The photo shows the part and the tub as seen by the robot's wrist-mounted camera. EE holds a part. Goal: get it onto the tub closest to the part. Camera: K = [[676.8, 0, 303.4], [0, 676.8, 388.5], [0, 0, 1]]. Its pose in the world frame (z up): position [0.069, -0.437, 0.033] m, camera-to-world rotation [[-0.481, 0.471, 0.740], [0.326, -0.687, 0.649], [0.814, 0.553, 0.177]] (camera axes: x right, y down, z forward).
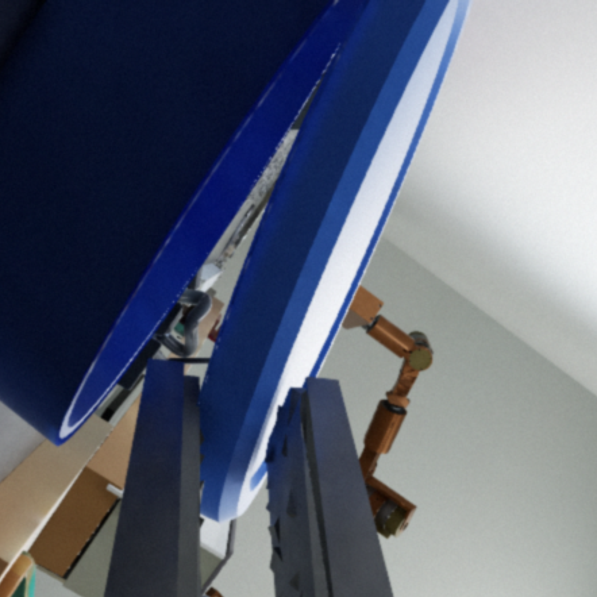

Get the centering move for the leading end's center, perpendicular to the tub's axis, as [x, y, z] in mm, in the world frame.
[5.7, -2.8, 0.0]

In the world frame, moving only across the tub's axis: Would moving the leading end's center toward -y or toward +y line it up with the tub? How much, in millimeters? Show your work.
Move toward the bottom of the picture ≈ 6.2 mm, along [0.77, -0.64, 0.00]
Move further from the camera ≈ 1.4 mm, along [0.64, 0.77, 0.00]
y: 6.2 × -0.64 + 1.4 × 0.77 = -2.9 mm
So: 2.9 mm -y

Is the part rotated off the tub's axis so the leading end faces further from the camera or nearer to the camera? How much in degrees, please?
11° further

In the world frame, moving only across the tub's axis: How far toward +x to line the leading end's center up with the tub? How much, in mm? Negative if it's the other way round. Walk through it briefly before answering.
Move toward the bottom of the picture ≈ 6.2 mm, along [0.77, -0.64, 0.00]
Move further from the camera ≈ 1.4 mm, along [0.64, 0.77, 0.00]
x: 6.2 × 0.77 + 1.4 × 0.64 = 5.7 mm
So: 5.7

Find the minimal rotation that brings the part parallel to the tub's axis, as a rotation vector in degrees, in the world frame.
[-1, 16, 0]

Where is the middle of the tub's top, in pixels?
(217, 215)

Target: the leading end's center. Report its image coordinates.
(311, 238)

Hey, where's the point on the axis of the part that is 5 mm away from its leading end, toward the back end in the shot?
(338, 250)

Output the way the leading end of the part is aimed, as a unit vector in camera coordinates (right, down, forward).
[-0.91, -0.41, 0.04]

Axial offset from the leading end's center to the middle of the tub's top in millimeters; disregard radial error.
15.3 mm

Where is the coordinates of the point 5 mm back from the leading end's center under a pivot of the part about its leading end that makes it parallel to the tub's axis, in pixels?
(335, 255)

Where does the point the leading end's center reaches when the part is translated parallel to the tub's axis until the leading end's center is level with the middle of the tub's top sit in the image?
(237, 184)
